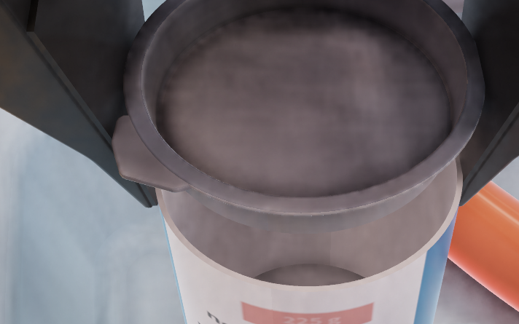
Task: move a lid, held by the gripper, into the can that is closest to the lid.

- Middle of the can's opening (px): (308, 163)
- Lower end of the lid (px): (304, 108)
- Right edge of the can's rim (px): (457, 162)
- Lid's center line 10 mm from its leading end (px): (304, 72)
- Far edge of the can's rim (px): (308, 67)
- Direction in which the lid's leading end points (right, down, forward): [0.00, 0.60, 0.80]
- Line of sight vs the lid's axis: 42.3°
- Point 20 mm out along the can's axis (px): (308, 88)
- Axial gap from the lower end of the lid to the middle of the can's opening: 10.4 mm
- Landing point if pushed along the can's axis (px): (304, 145)
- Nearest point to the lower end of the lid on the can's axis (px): (308, 126)
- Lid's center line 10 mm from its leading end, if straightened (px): (304, 68)
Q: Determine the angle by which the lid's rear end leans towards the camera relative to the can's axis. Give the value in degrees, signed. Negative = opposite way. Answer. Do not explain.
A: 5.1
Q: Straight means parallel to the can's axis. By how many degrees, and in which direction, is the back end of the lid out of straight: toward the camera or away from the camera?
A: 5.1°, toward the camera
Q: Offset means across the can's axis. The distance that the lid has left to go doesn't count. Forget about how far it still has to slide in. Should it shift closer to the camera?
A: Yes
